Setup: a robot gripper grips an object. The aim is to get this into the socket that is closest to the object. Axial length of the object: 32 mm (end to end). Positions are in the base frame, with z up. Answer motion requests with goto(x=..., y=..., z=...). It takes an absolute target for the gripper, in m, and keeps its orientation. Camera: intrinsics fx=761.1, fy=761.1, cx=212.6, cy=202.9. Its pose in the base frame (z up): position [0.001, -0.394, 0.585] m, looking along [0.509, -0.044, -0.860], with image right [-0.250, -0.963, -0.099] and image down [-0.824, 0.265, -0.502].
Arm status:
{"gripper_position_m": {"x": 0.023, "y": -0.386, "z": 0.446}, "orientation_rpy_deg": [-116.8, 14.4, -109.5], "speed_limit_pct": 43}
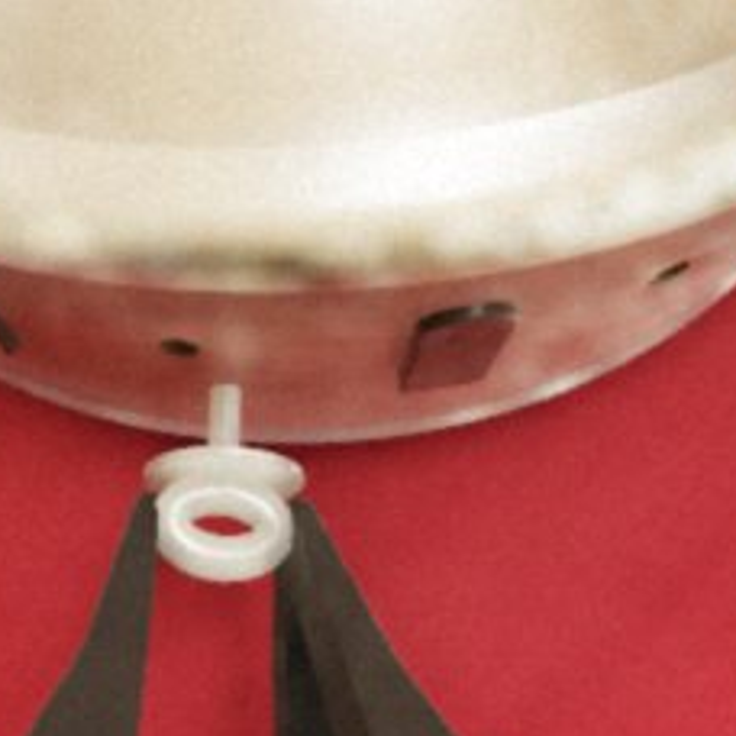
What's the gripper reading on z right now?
0.446 m
